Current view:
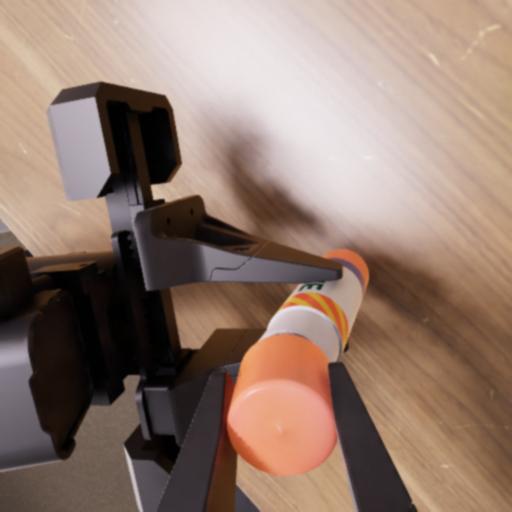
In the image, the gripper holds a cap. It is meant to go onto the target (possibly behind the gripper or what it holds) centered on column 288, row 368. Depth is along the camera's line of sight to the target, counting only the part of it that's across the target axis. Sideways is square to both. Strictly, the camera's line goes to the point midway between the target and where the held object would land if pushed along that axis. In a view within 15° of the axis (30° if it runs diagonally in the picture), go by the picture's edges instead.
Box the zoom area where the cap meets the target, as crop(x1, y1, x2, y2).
crop(200, 260, 390, 450)
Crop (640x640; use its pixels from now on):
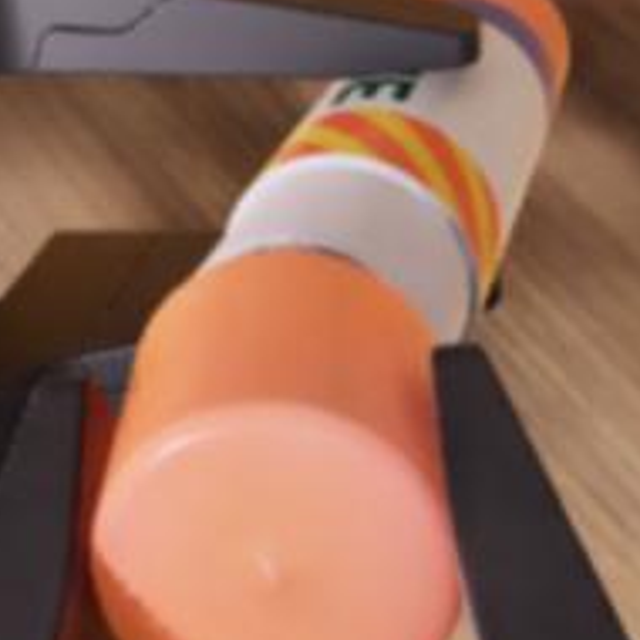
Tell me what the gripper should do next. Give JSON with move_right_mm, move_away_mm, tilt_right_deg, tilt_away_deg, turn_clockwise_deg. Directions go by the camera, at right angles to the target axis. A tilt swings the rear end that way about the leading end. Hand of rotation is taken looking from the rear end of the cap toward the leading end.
{"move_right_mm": -0.4, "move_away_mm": 0.2, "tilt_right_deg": -13, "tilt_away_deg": 7, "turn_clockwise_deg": 0}
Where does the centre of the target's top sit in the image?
[298, 364]
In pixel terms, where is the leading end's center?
[288, 392]
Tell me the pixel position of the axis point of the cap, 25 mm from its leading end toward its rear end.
[275, 580]
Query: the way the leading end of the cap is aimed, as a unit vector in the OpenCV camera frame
[0.10, -0.26, 0.96]
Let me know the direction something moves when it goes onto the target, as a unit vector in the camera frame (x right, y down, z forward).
[0.34, -0.26, 0.90]
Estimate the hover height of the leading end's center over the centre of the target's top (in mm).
4.8 mm
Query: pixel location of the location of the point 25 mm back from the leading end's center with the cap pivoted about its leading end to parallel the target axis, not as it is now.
[190, 571]
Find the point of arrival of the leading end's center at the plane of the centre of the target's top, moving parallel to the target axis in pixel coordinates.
[303, 365]
